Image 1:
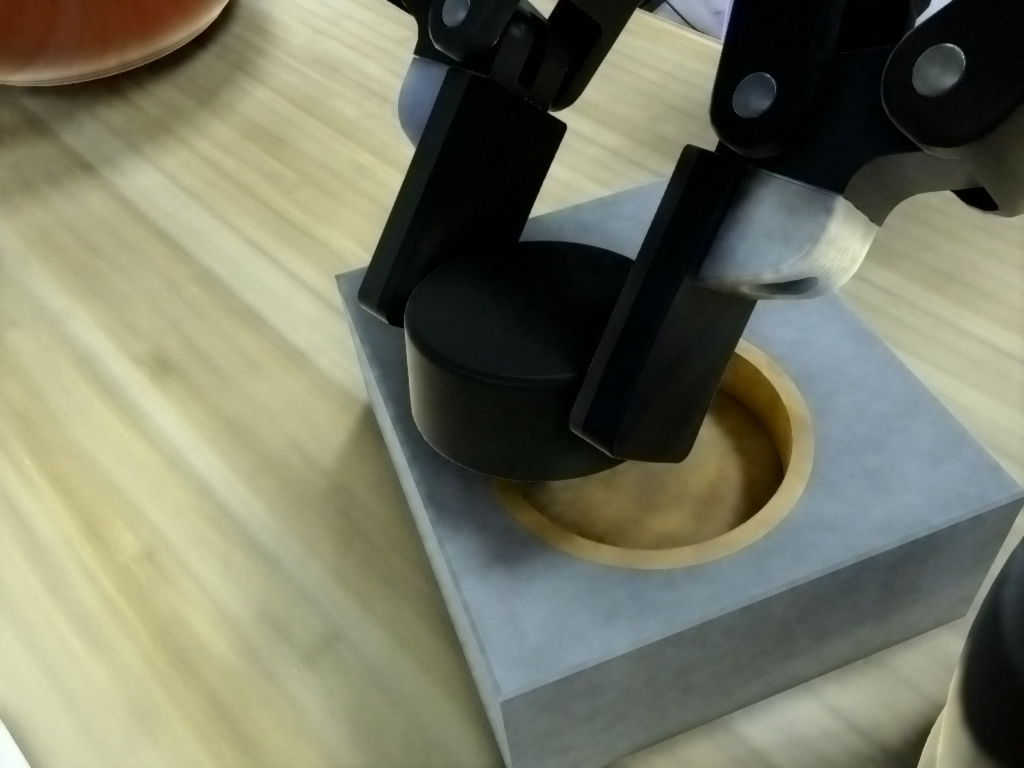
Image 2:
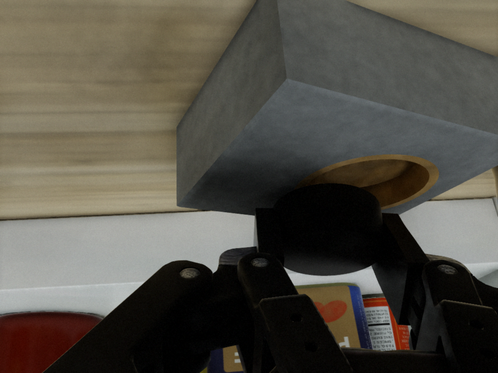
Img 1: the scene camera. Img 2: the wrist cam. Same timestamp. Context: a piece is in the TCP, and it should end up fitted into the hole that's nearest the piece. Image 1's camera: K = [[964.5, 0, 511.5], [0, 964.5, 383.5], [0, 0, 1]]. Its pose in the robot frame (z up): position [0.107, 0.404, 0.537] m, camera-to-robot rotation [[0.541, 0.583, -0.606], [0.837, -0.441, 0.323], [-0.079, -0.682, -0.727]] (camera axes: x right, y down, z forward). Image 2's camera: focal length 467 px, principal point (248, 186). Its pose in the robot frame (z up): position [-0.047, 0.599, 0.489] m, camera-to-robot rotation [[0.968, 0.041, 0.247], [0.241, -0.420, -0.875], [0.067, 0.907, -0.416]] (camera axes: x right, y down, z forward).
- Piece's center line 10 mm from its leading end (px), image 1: (539, 340)
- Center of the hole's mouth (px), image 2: (363, 188)
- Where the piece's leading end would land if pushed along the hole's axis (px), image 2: (323, 200)
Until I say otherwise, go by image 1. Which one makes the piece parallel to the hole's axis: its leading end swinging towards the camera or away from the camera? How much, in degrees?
10.4 deg away
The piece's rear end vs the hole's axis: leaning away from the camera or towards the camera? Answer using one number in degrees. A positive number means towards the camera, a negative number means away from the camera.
-10.4
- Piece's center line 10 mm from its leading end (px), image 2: (327, 237)
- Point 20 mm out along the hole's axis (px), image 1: (645, 331)
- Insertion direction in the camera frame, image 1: [0.08, 0.68, 0.73]
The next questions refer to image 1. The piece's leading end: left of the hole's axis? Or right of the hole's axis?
Left
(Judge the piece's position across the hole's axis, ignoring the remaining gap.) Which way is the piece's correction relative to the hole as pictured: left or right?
Right
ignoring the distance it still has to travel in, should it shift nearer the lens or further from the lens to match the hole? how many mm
nearer the lens, 2.4 mm
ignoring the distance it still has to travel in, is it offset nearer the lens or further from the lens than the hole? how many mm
further from the lens, 2.4 mm
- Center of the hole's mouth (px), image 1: (643, 426)
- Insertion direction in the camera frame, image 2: [-0.07, -0.91, 0.42]
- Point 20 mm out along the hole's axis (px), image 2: (373, 243)
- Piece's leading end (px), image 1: (540, 395)
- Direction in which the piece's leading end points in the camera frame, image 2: [0.02, -0.83, 0.56]
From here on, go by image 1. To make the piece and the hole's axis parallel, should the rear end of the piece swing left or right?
Left
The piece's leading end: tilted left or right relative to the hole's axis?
Left
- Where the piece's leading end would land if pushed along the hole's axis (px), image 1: (542, 417)
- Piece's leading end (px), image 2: (325, 212)
